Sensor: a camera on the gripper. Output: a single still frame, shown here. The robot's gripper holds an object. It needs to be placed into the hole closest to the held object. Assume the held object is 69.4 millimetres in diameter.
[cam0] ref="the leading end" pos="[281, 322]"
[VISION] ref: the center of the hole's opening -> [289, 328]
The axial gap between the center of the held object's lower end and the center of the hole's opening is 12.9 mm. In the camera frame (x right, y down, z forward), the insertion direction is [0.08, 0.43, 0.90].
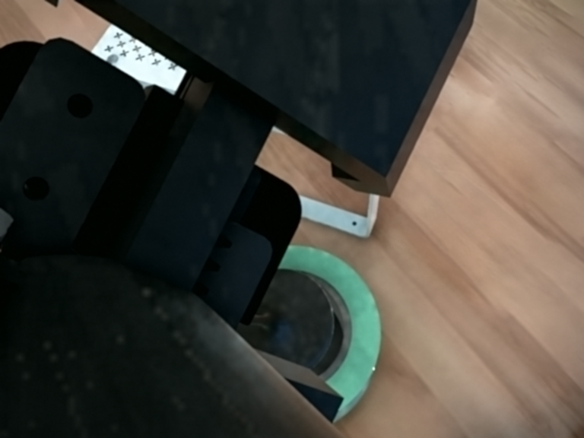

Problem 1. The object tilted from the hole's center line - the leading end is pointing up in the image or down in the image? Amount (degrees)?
up, 13°
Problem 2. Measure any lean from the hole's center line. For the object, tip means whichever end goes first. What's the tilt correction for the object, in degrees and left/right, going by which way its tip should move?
11° left
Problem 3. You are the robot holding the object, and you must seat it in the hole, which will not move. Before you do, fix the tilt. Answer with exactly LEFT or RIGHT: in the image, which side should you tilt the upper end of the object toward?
RIGHT
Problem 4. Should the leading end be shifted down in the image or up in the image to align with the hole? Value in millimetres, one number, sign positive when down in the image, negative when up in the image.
0.9
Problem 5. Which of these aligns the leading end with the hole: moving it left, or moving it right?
right
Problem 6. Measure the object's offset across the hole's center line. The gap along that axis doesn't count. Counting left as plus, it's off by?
4.1 mm
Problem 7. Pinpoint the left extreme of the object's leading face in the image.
[231, 323]
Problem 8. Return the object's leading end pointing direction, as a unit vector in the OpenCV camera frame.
[0.27, 0.21, 0.94]
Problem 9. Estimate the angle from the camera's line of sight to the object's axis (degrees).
17°
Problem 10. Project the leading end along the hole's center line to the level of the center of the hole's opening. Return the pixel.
[283, 327]
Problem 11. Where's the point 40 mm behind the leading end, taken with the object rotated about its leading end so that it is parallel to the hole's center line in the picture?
[274, 304]
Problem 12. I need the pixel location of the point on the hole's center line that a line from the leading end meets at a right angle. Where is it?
[287, 323]
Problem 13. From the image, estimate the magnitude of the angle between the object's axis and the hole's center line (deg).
17°
